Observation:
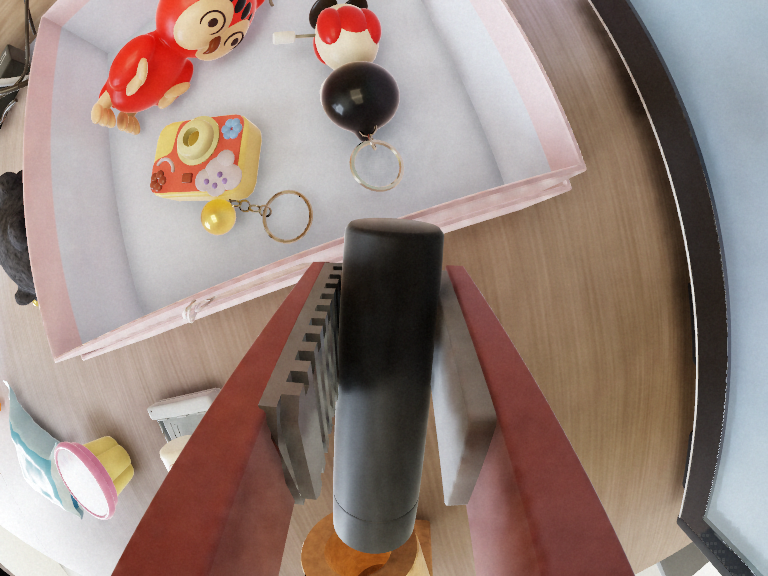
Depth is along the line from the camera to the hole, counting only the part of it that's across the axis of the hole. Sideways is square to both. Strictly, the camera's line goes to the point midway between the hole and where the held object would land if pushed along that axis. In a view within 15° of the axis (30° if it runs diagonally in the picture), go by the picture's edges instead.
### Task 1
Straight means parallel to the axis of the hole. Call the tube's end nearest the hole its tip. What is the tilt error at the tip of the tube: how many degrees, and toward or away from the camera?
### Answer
7° away from the camera
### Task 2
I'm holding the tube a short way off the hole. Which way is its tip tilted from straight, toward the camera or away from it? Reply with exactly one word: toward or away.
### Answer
away
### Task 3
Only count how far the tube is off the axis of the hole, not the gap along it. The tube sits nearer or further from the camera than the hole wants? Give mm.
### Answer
Nearer, 8 mm.
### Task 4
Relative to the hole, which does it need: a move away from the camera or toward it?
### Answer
away
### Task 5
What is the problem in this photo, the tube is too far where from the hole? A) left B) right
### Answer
B
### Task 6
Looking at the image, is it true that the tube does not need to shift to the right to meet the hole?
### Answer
Yes
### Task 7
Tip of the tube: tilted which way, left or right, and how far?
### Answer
13° to the left
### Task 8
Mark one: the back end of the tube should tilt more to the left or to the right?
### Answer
left
